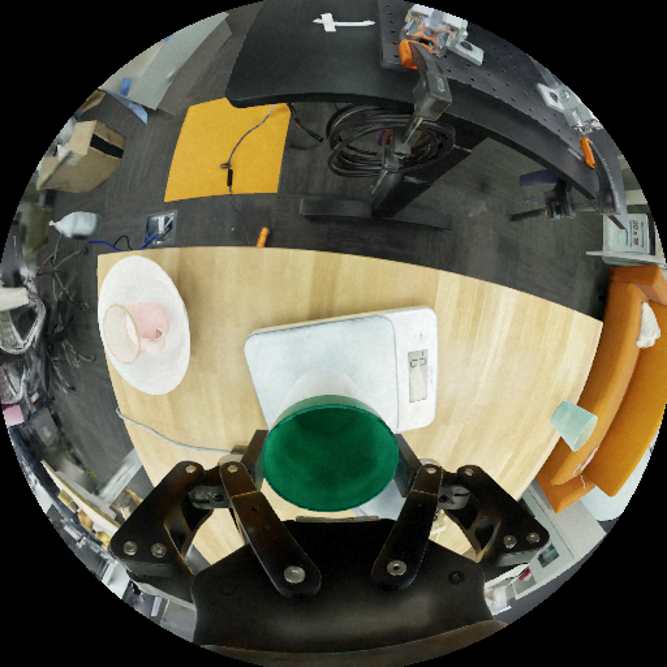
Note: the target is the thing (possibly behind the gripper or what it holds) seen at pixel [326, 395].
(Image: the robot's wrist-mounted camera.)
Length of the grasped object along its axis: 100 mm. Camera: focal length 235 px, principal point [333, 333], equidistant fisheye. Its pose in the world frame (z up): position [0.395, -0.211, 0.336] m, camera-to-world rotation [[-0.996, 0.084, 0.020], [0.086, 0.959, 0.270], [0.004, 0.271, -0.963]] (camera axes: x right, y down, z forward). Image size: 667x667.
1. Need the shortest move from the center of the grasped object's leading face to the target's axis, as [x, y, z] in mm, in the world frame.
[-0.3, 9.1, 0.0]
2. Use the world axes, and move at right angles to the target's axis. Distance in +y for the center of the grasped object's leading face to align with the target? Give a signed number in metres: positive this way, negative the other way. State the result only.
0.0091
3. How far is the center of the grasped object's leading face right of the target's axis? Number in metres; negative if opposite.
-0.0016
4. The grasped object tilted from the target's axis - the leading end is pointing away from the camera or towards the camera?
away
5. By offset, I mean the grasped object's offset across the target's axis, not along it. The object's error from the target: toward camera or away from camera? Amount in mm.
Toward camera, 8.9 mm.
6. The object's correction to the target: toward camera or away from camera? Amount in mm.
Away from camera, 8.9 mm.
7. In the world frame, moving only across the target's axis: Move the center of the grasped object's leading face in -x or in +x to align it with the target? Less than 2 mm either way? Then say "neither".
neither
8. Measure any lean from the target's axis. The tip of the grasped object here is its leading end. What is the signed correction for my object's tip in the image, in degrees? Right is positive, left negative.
3°
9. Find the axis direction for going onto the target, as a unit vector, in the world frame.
[0.00, 0.00, -1.00]
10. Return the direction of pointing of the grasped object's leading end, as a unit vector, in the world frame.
[0.09, 0.19, -0.98]
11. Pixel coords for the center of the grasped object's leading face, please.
[324, 401]
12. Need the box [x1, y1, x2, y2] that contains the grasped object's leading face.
[289, 368, 358, 431]
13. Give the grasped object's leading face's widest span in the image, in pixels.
70
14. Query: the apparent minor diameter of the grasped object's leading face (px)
64
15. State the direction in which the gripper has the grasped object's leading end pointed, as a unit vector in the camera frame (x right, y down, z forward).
[-0.07, -0.08, 0.99]
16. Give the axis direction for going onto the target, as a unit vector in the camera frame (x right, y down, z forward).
[0.00, -0.27, 0.96]
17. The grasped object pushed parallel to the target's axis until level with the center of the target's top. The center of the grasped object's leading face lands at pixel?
[325, 387]
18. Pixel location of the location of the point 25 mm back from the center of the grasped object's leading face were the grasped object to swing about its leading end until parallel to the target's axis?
[323, 417]
